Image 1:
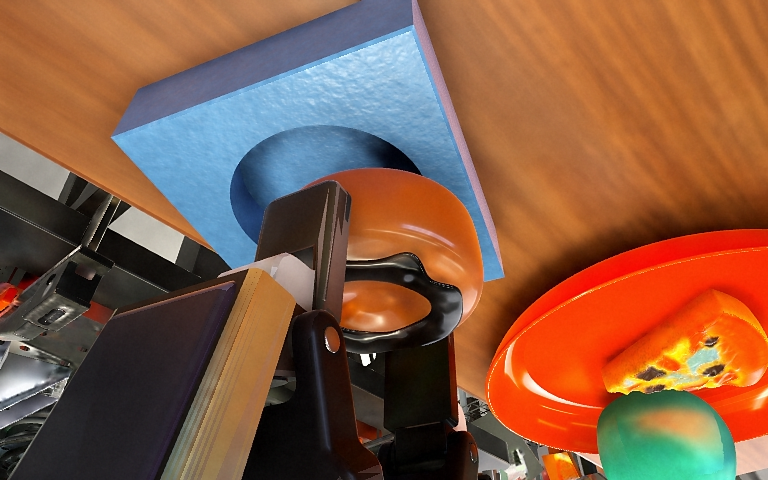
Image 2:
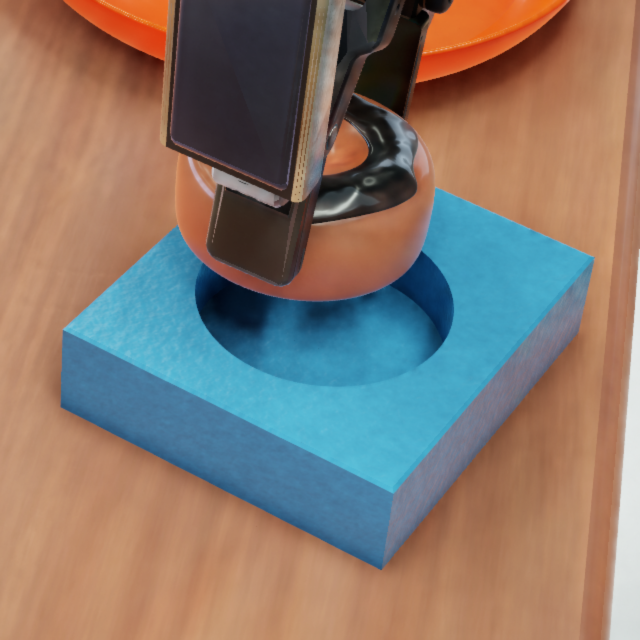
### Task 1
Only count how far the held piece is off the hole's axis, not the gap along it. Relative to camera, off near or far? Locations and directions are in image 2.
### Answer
Far

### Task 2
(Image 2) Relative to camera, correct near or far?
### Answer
Near

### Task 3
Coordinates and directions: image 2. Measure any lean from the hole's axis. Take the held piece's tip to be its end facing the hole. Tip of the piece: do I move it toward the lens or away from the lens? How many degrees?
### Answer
Away from the lens, 3.1°

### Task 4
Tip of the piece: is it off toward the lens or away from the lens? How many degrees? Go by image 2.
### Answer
Toward the lens, 3.1°

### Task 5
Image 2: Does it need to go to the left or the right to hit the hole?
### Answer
right

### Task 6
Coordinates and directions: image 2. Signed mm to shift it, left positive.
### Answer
-7.9 mm
